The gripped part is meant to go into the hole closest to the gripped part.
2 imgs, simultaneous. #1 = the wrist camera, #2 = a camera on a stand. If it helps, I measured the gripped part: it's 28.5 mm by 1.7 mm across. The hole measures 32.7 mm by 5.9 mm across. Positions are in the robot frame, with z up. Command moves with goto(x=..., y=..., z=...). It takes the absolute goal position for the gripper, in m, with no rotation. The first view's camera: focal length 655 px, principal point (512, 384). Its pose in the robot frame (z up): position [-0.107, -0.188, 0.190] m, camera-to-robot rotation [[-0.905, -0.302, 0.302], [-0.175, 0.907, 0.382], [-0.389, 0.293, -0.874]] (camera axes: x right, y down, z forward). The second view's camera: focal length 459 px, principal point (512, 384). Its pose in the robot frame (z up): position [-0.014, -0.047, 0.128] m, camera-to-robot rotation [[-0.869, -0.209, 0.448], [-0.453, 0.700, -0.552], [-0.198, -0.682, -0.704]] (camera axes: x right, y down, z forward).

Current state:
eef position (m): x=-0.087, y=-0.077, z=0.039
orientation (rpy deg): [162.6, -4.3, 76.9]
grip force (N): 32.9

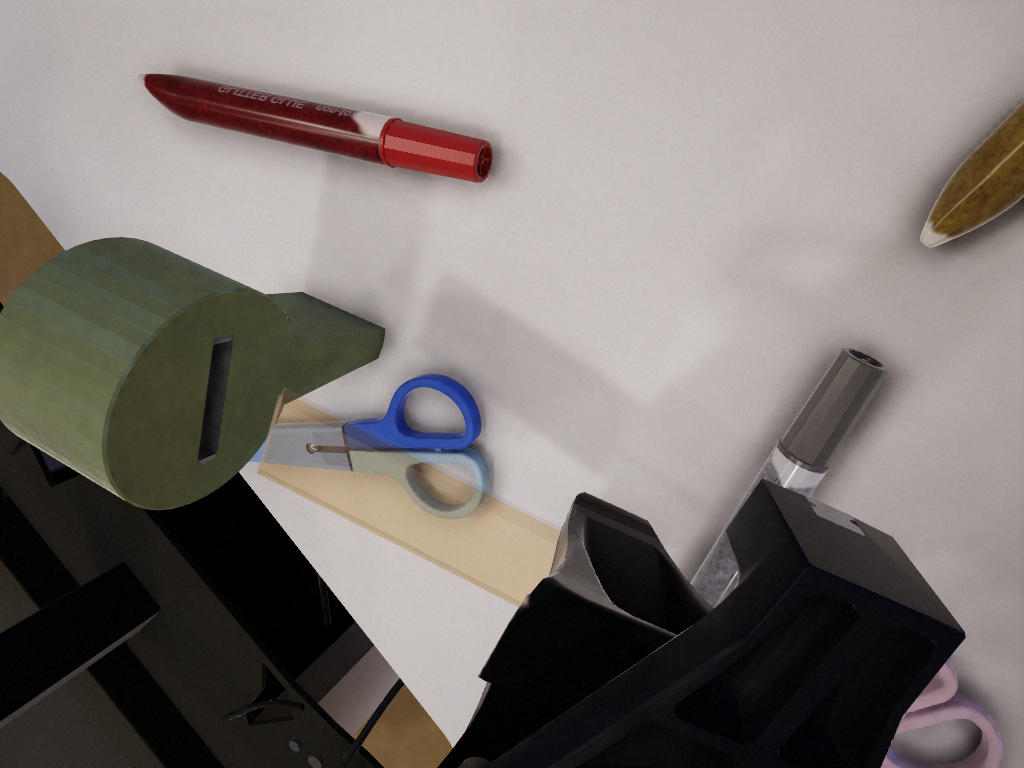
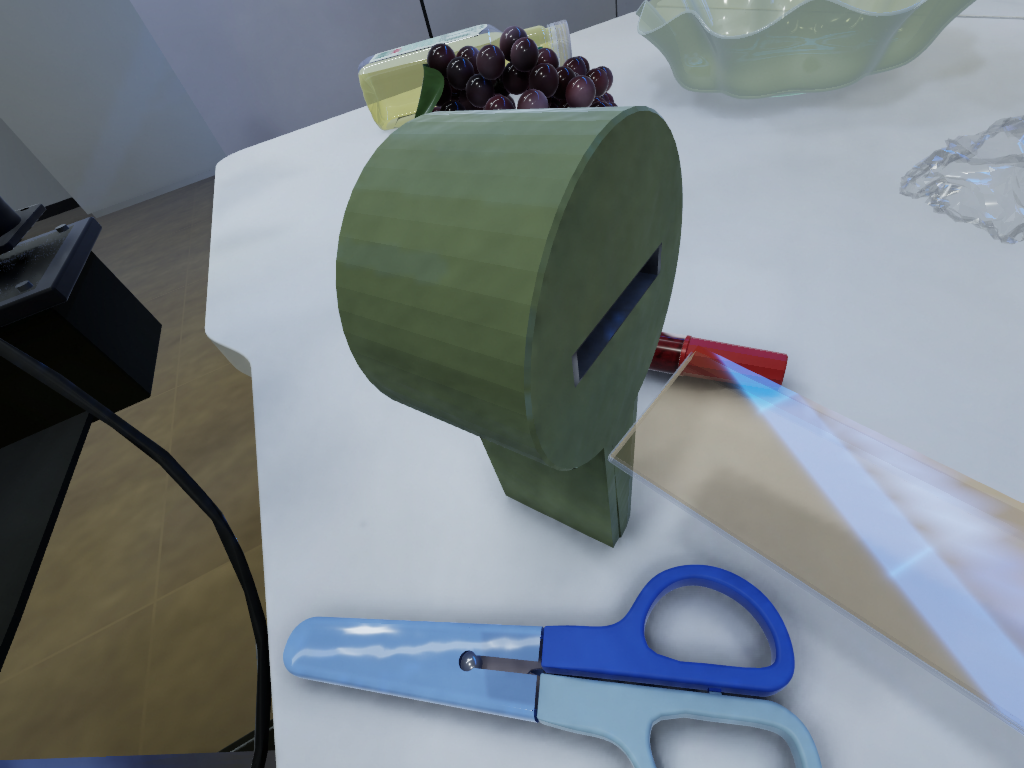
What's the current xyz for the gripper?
x=-0.087, y=-0.077, z=0.039

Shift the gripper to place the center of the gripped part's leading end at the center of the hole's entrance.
goto(x=-0.079, y=-0.087, z=0.049)
